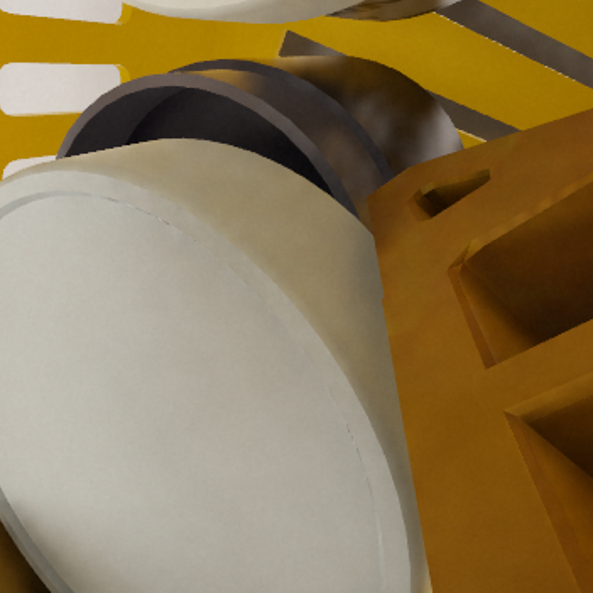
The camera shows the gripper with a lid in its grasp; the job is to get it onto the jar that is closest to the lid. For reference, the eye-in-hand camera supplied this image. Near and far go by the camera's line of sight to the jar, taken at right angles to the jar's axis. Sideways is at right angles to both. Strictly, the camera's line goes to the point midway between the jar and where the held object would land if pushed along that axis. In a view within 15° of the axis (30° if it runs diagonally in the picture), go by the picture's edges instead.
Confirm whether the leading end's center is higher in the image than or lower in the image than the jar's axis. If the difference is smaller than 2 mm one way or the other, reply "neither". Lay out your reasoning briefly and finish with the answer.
Leading end at (199, 379), jar at (178, 275)
Gap along the axis ≈ 6.2 mm
Pushed straight on, it lands at (227, 355)
Its miss has a component of 92.9 px toward the bottom of the picture
Scale that way ≈ 8.21 px/mm
Offset = 92.9 / 8.21 = 11.3 mm
Answer: Lower

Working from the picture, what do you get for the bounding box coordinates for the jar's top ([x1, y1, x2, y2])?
[43, 73, 377, 452]

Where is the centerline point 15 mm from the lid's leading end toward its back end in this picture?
(107, 456)

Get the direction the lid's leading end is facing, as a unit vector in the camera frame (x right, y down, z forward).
[0.57, -0.25, 0.78]

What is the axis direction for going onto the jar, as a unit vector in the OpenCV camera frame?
[0.57, -0.26, 0.78]

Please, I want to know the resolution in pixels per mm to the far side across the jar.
6.1
